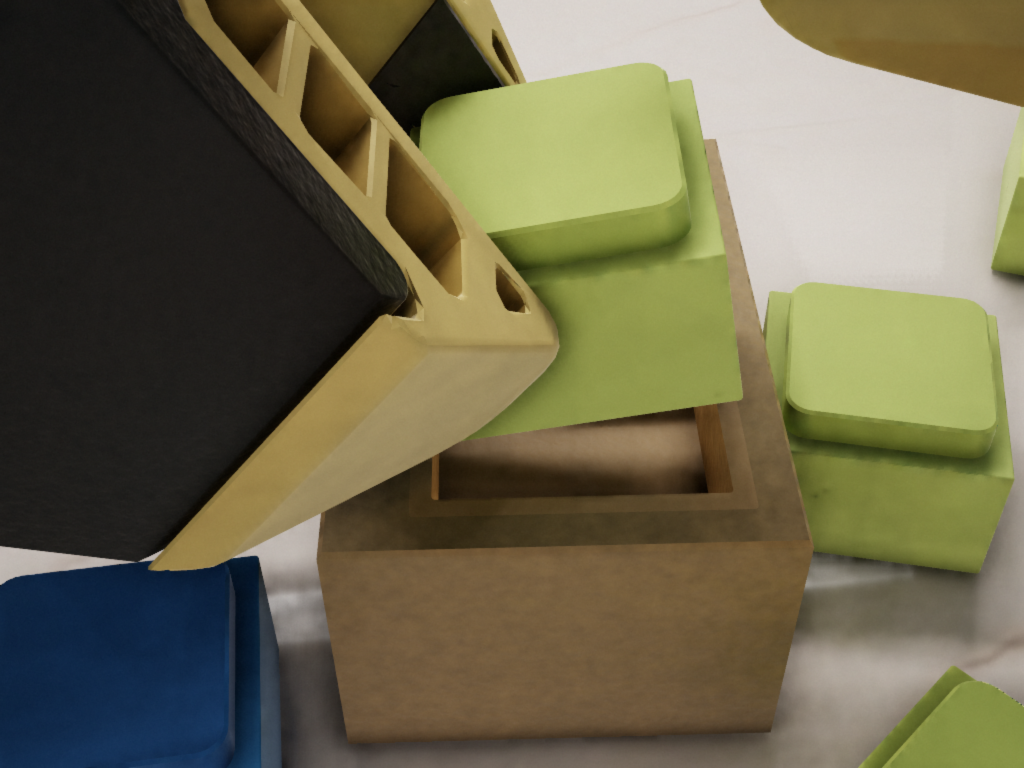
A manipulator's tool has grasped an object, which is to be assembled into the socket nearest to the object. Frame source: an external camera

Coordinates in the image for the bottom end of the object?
[582, 323]
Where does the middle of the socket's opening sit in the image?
[573, 390]
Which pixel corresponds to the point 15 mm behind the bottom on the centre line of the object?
[559, 216]
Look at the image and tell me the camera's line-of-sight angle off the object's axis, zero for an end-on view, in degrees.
50
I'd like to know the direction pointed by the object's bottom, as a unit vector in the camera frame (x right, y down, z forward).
[0.20, 0.71, 0.67]
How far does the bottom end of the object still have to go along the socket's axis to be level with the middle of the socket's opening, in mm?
8.8 mm
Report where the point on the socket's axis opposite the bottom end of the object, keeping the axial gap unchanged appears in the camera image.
[575, 333]
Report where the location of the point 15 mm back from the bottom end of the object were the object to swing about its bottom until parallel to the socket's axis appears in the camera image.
[587, 215]
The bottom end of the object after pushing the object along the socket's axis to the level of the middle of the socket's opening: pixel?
[580, 379]
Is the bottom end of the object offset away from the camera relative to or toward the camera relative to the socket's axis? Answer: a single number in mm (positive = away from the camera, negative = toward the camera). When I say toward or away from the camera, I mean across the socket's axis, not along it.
1.8
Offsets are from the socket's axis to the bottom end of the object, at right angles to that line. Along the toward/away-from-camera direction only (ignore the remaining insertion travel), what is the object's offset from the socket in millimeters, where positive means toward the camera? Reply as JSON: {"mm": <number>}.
{"mm": -1.8}
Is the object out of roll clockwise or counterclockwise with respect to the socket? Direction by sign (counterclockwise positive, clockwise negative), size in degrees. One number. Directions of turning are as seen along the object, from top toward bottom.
-1
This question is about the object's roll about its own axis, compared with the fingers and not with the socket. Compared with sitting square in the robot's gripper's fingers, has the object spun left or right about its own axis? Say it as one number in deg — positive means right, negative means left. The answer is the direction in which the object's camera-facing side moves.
-1
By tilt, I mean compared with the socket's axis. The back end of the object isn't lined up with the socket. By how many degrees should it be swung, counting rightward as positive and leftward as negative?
+11°
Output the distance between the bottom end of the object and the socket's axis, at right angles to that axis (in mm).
2.0
